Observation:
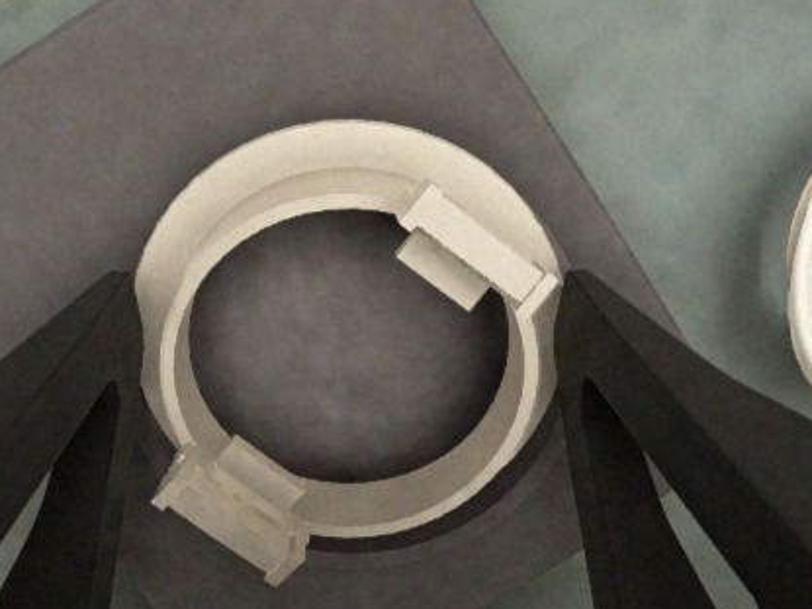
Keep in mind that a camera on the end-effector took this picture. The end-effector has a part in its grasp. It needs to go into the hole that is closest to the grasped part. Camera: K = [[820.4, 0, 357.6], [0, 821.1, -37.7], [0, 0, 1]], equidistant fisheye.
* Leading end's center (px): [348, 335]
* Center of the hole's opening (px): [352, 369]
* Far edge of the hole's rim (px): [352, 553]
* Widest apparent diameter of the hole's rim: 433 px
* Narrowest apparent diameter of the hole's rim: 396 px
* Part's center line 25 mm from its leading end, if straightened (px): [348, 394]
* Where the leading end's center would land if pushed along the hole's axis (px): [348, 330]

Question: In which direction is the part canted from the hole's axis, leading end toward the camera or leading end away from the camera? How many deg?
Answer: Toward, 1°

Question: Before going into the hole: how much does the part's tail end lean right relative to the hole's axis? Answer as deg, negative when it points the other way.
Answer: 0

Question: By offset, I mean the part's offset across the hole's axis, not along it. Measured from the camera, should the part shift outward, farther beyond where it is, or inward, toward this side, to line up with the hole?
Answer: Outward

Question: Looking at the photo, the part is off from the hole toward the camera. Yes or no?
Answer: Yes
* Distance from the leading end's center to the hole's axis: 6.2 mm
